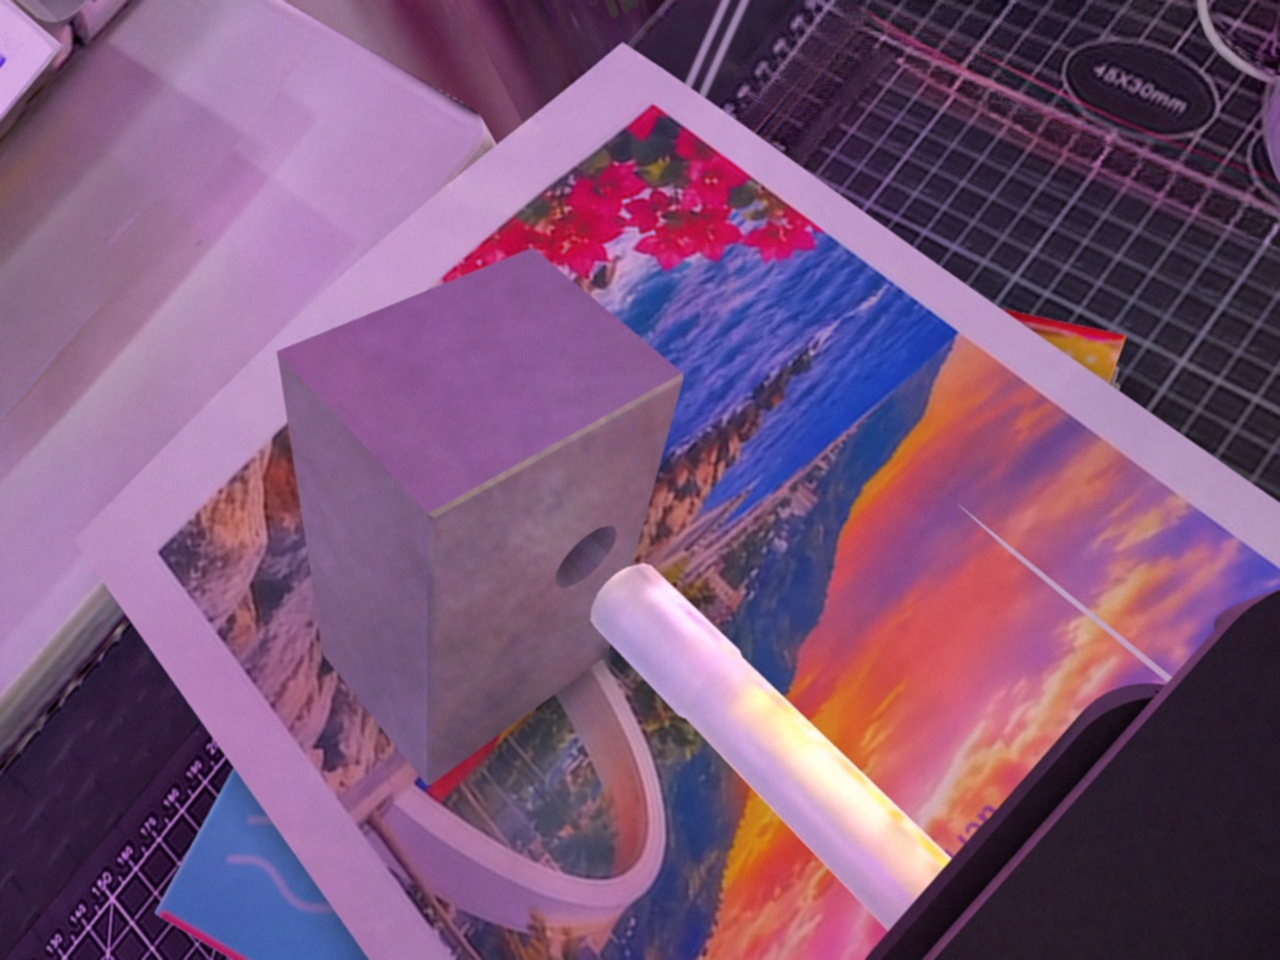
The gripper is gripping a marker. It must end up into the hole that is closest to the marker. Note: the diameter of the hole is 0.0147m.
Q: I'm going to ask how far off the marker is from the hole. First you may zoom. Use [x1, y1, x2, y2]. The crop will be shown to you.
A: [390, 380, 830, 820]
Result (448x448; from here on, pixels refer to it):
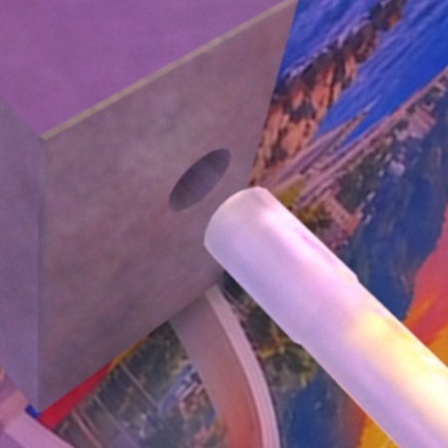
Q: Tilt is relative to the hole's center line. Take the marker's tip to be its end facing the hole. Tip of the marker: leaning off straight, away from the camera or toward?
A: Away
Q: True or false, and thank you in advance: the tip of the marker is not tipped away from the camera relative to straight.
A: False
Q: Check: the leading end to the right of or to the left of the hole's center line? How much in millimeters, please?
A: 0.3 mm left
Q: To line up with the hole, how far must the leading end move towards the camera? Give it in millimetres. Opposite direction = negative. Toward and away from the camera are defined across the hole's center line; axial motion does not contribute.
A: -9.0
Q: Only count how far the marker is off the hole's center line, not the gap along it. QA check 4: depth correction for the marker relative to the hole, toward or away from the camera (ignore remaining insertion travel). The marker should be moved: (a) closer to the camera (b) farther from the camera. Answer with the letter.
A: b
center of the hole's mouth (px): [199, 180]
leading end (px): [232, 215]
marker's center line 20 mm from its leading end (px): [314, 296]
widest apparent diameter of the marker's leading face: 83 px
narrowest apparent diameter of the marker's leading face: 38 px
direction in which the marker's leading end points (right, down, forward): [-0.64, -0.57, 0.52]
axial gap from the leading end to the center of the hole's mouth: 12.2 mm
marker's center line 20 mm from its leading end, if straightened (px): [317, 300]
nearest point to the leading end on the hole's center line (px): [246, 226]
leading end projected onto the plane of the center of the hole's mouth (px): [184, 167]
